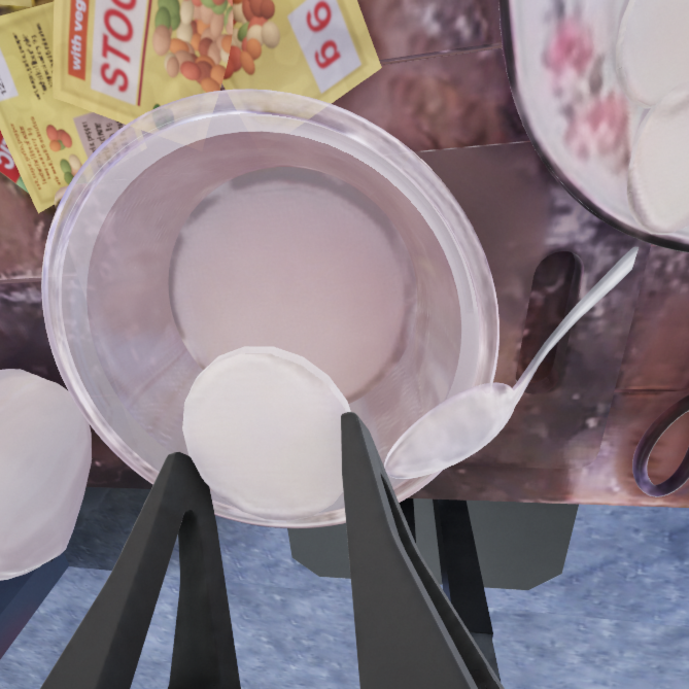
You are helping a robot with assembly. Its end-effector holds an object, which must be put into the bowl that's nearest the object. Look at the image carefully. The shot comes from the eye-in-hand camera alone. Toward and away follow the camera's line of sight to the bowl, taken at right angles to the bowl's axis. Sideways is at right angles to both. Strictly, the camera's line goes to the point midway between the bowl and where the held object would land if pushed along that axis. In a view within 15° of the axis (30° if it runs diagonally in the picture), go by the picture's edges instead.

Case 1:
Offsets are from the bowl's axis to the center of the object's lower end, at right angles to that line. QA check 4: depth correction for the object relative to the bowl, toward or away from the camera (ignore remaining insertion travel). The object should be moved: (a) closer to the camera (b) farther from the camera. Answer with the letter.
b
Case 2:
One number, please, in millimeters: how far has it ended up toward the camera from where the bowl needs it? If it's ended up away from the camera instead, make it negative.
+13.7 mm
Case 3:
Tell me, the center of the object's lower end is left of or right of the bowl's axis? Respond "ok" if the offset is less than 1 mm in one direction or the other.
Right
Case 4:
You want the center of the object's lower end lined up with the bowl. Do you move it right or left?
Left
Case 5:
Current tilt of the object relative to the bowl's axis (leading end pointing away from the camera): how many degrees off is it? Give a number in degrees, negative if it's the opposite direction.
1
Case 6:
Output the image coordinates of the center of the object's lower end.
x=271, y=435
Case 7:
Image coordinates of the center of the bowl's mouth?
x=257, y=360
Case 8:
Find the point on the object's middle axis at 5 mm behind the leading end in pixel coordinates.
x=267, y=445
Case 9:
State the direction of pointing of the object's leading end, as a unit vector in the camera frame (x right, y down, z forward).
[0.15, -0.47, 0.87]
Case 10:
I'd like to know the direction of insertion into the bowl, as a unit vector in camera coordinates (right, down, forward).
[0.16, -0.49, 0.86]
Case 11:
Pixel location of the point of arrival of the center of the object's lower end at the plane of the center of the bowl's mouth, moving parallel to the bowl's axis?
x=304, y=348
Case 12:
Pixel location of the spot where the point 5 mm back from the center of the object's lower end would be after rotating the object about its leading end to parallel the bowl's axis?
x=267, y=446
